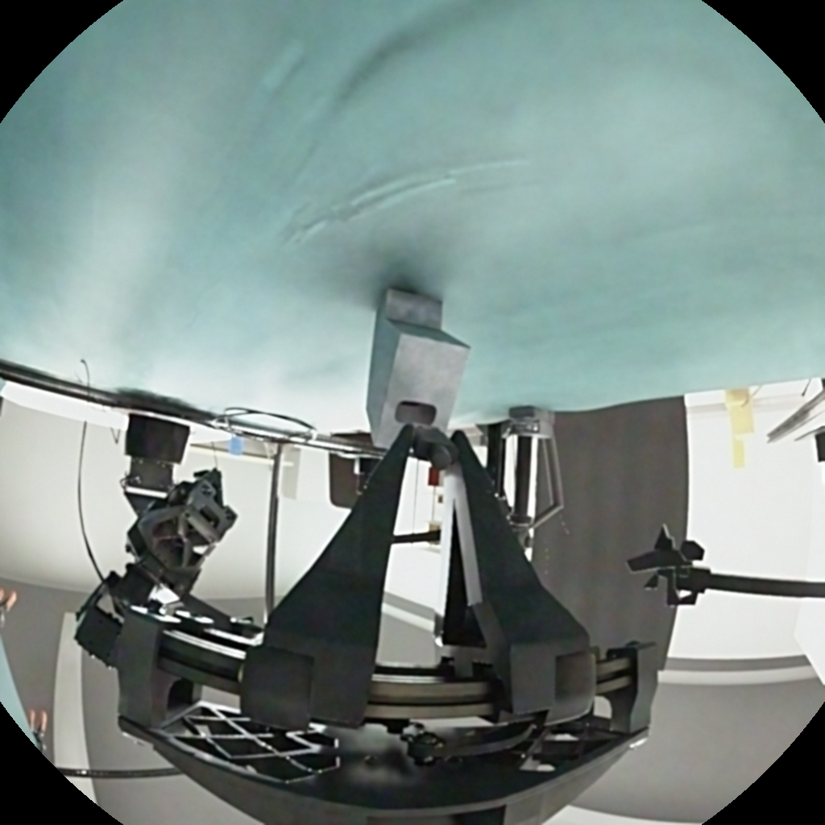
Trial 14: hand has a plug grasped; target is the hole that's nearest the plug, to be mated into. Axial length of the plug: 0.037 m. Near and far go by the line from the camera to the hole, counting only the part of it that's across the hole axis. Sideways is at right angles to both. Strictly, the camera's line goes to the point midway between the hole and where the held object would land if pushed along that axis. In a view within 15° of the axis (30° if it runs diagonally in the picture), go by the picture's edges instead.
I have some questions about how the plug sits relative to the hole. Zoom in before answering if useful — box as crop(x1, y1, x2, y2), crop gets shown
crop(350, 360, 520, 530)
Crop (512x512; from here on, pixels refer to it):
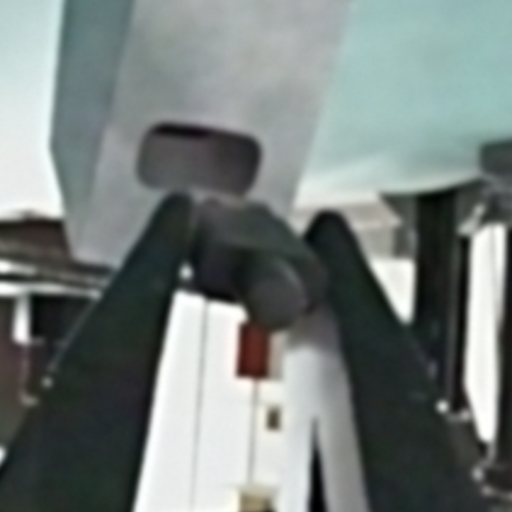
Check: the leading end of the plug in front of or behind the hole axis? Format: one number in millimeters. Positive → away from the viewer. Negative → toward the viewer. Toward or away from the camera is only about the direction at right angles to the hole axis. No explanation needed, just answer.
6
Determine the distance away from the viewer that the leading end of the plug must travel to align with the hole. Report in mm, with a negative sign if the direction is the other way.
-6
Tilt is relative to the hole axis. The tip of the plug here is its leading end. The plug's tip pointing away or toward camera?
away
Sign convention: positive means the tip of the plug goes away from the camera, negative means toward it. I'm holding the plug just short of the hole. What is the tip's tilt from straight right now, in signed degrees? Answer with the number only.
13
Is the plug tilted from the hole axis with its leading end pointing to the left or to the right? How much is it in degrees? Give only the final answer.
0 deg
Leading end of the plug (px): (222, 209)
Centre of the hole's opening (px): (199, 161)
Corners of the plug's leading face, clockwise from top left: (183, 185), (269, 202), (261, 234), (175, 217)
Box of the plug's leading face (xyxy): [175, 185, 269, 234]
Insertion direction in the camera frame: [-0.22, -0.39, 0.89]
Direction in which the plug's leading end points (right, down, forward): [-0.11, -0.21, 0.97]
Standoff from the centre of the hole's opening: 4 mm
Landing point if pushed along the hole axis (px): (215, 197)
